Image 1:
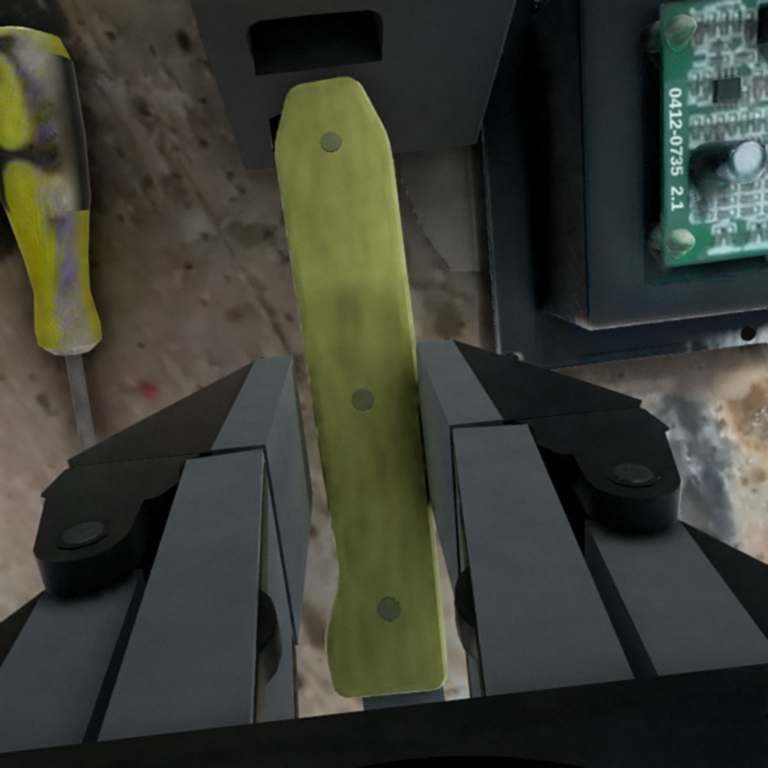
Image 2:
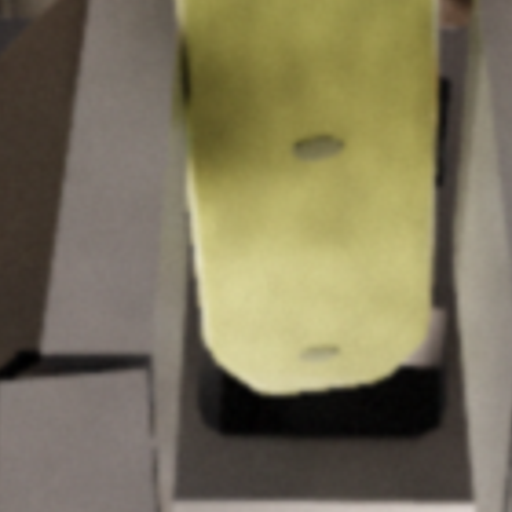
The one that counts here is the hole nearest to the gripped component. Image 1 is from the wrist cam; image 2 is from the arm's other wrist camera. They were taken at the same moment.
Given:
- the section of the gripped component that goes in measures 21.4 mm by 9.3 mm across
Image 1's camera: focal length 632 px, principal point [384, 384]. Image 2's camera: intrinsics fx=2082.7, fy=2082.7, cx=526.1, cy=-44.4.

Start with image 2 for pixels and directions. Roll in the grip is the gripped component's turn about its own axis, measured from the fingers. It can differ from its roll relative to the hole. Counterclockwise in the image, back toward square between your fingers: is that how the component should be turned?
No
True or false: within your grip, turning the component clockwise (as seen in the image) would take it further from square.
False
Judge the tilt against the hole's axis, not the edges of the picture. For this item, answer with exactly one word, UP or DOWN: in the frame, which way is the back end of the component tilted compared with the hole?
UP
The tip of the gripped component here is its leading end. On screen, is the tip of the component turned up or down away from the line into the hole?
down
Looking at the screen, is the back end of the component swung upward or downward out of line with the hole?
upward
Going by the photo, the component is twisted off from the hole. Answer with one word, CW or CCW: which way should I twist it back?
CW
